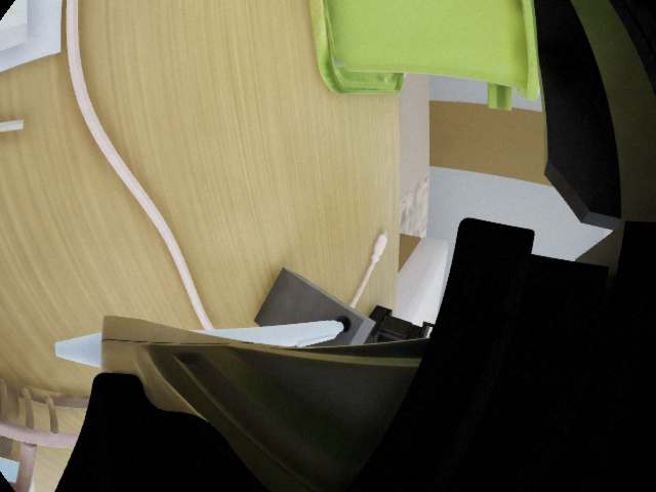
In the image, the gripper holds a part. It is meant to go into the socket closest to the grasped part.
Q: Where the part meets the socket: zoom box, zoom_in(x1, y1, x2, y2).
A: zoom_in(280, 280, 390, 390)
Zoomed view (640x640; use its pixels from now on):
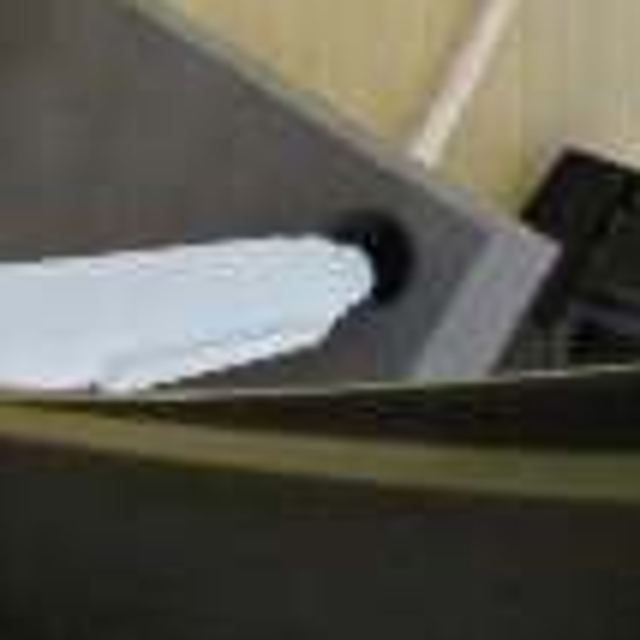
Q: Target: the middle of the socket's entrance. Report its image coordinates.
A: (363, 259)
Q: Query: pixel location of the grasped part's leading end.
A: (345, 275)
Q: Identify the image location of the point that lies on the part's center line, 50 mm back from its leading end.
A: (85, 319)
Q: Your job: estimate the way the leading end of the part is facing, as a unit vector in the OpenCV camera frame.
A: [0.44, 0.19, 0.88]
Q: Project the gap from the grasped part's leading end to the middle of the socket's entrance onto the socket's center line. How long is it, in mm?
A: 1.5 mm
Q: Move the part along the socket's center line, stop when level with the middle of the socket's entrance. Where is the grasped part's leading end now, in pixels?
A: (351, 275)
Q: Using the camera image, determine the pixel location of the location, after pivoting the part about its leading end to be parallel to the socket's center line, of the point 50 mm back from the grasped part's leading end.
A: (79, 239)
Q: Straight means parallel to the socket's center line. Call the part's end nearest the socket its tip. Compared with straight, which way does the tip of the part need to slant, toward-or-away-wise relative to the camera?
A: Toward the camera
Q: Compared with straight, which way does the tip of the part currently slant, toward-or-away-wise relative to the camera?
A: Away from the camera
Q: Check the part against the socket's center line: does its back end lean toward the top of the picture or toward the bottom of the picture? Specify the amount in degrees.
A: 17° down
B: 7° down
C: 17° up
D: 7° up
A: B
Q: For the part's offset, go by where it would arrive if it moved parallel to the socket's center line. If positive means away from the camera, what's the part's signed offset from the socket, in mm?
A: +1.2 mm
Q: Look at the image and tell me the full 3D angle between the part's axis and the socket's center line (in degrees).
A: 7°
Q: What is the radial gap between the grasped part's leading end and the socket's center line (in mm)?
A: 2.3 mm
